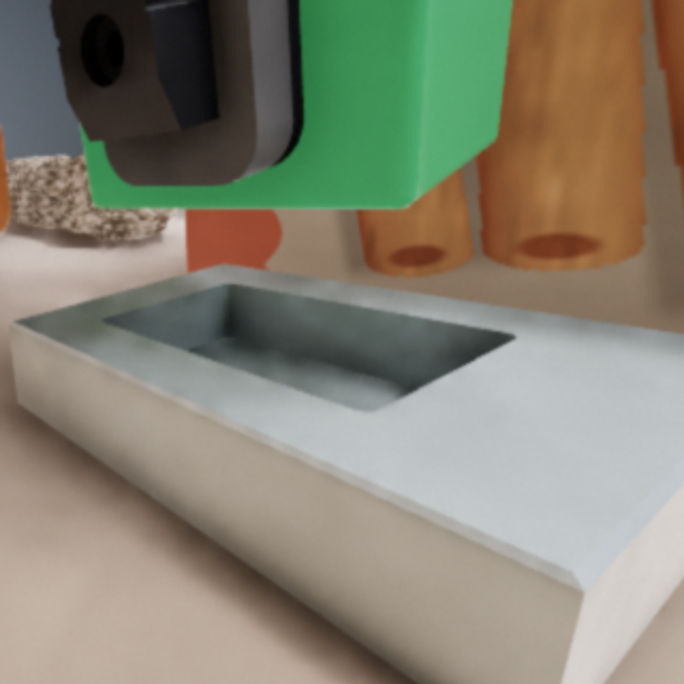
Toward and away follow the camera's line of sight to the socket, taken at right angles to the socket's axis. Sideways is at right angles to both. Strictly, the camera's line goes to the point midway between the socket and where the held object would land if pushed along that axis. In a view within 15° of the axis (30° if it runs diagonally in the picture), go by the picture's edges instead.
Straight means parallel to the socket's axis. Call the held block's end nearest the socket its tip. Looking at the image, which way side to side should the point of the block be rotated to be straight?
Left
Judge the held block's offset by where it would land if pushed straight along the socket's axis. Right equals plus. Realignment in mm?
1.3 mm
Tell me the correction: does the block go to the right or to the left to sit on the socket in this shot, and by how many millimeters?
To the right, 1.3 millimeters
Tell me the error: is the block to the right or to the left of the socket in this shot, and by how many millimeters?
To the left, 1.3 millimeters
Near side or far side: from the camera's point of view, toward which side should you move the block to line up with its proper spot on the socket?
Near side
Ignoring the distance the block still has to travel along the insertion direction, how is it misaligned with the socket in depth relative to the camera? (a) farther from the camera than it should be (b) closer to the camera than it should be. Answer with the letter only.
a
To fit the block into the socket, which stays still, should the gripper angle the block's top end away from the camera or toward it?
Angle the top end 6 degrees away from the camera.
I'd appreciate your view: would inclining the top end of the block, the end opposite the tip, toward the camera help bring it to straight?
No
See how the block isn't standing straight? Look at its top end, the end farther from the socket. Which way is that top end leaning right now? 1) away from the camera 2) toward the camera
2
